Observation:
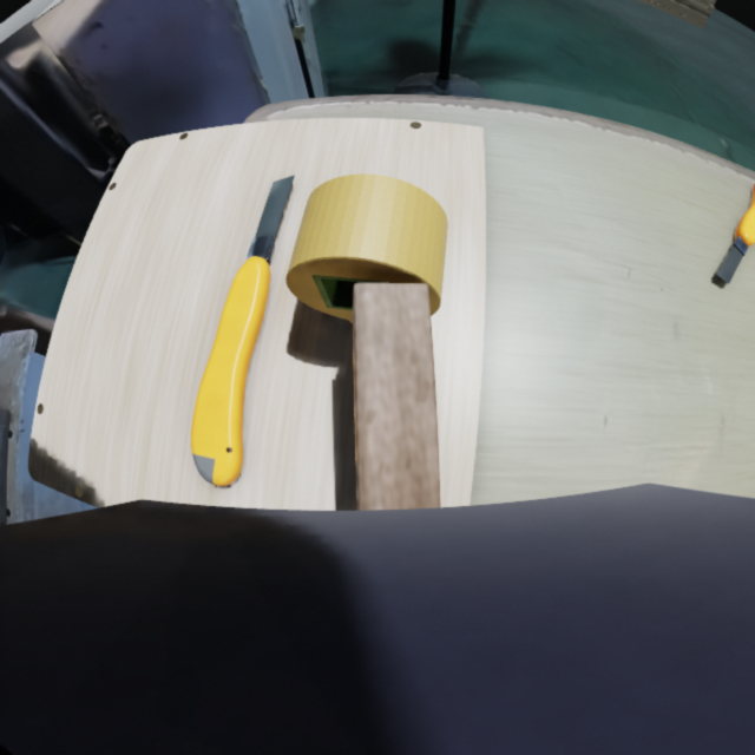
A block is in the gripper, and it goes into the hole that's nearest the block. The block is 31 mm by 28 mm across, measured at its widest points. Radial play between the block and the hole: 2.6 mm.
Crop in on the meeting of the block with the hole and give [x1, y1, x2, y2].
[160, 110, 590, 540]
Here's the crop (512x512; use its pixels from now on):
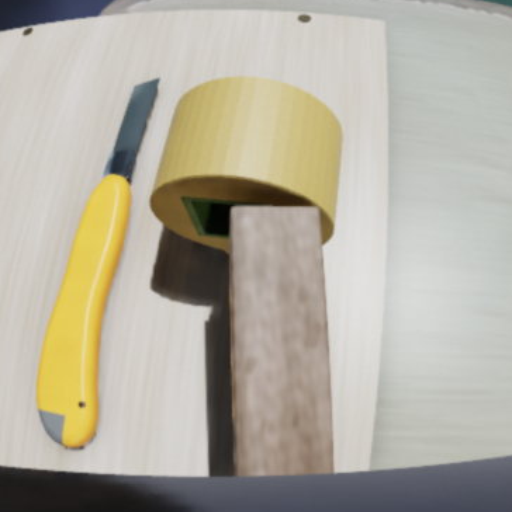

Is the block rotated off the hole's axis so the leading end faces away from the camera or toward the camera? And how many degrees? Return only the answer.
0°

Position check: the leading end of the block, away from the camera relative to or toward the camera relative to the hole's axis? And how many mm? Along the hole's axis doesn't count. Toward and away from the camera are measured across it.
toward, 19.8 mm

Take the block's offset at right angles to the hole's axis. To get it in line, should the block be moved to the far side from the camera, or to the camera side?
To the far side from the camera, 19.8 mm.

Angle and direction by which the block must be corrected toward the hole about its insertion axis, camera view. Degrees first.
8° counterclockwise

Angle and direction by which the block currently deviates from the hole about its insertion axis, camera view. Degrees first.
8° clockwise

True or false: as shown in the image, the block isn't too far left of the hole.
True

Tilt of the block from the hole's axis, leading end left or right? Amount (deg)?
left, 10°

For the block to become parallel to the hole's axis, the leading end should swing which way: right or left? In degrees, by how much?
right, 10°

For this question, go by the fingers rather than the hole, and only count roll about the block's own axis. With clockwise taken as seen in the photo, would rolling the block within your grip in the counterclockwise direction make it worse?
No

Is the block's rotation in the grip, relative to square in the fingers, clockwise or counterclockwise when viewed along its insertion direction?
Clockwise

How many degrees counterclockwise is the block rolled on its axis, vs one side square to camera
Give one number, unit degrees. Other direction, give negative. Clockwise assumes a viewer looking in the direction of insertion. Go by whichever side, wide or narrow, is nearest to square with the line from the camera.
-7

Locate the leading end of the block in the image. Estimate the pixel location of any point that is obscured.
(271, 220)

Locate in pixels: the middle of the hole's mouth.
(240, 222)

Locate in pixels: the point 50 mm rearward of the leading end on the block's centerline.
(276, 355)

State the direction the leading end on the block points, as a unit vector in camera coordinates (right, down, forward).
[-0.03, -0.98, 0.19]

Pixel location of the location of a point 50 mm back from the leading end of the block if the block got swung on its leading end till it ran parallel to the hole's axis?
(250, 353)

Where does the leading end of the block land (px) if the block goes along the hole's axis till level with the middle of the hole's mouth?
(273, 207)

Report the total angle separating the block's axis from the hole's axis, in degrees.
10°
